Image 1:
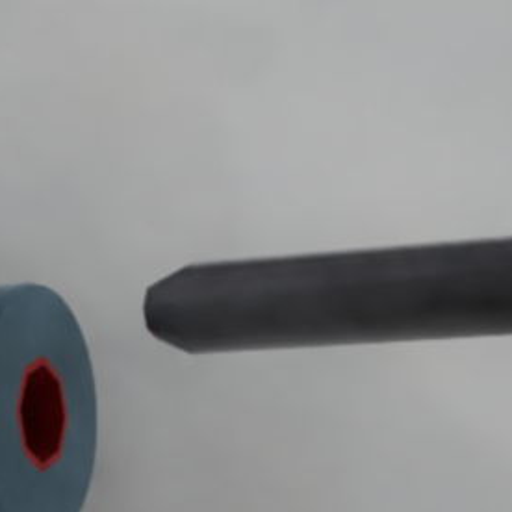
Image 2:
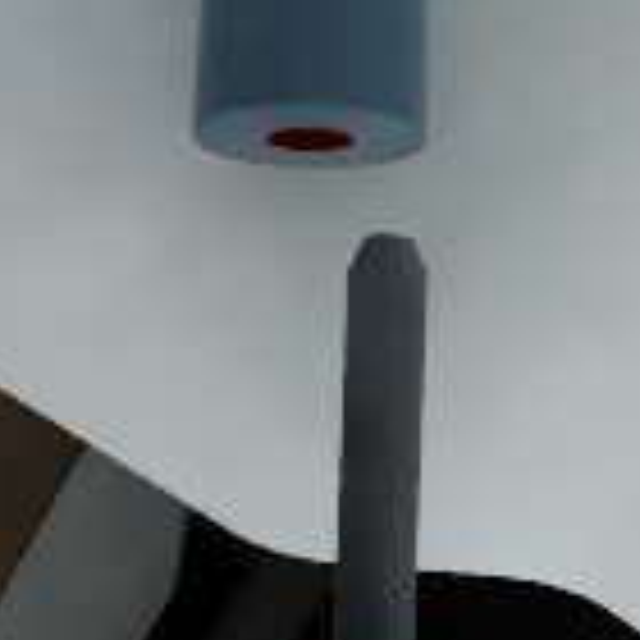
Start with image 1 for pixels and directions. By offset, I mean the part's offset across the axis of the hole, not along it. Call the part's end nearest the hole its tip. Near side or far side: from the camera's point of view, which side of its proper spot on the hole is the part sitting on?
Far side
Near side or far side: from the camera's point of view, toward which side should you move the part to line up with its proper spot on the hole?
Near side
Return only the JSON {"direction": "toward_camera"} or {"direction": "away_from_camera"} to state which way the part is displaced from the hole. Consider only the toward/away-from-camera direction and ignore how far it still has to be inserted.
{"direction": "away_from_camera"}
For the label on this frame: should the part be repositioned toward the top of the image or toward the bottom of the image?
Bottom
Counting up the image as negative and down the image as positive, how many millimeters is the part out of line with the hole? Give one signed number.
-9.3 mm
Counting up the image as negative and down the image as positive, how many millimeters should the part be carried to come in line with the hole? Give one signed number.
+9.3 mm
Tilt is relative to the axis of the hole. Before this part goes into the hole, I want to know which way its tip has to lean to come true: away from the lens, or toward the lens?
Toward the lens
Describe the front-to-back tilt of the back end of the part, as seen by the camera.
Leaning toward the camera
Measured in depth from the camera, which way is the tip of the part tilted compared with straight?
Away from the camera
